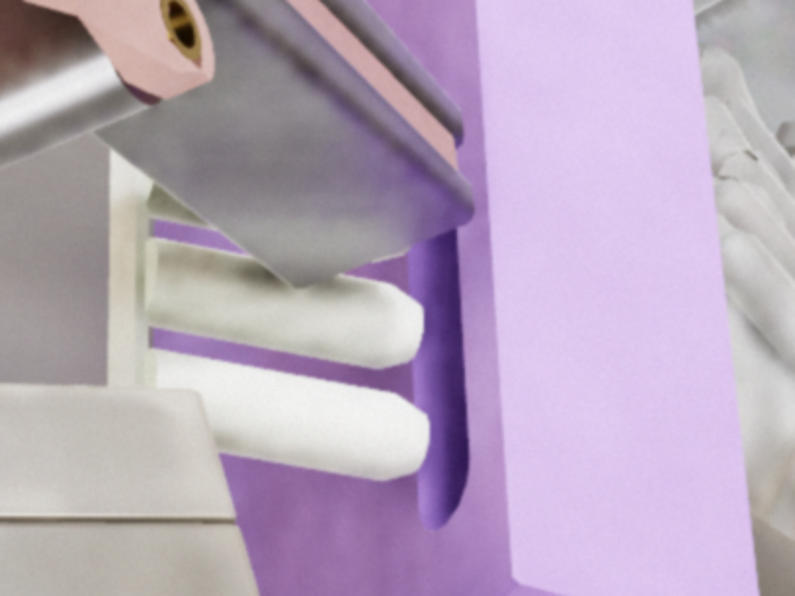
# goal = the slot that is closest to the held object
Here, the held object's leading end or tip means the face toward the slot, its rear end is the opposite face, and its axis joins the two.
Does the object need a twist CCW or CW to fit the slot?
It needs a 2° twist CCW.
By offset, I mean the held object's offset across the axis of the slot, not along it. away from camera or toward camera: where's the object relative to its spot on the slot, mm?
away from camera, 0.9 mm
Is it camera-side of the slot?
No.
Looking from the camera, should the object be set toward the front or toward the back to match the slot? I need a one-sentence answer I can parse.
It should be set toward the front.
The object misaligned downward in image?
No
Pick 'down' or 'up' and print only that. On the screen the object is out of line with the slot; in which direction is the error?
up
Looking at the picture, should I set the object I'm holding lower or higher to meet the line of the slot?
lower
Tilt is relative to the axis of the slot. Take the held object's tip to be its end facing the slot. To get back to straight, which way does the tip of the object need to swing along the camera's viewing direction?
Away from the camera
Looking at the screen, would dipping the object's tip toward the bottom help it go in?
Yes
